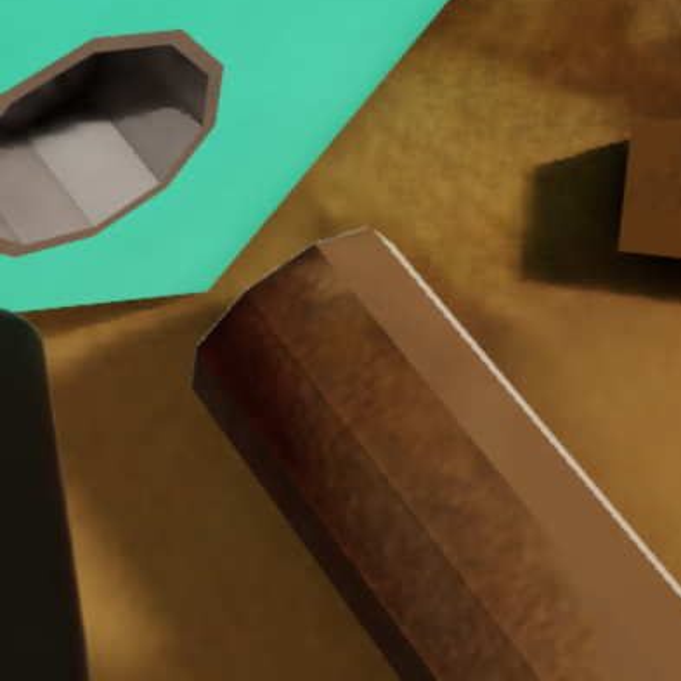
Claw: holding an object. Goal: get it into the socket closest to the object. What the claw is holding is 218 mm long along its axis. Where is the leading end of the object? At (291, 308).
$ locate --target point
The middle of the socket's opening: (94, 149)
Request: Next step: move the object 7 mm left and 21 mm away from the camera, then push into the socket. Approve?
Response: Not yet. That move goes the wrong way. Shift the object 7 mm left and 21 mm towards the camera. Then slide it straight in.
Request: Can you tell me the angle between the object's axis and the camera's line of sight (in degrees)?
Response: 70.5 degrees
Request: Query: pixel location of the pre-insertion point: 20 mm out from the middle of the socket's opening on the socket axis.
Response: (178, 255)
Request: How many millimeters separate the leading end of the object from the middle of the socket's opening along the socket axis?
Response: 28 mm
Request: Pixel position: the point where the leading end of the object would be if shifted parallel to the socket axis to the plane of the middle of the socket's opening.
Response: (182, 175)
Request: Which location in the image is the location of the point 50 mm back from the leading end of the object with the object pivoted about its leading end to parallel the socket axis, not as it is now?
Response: (517, 584)
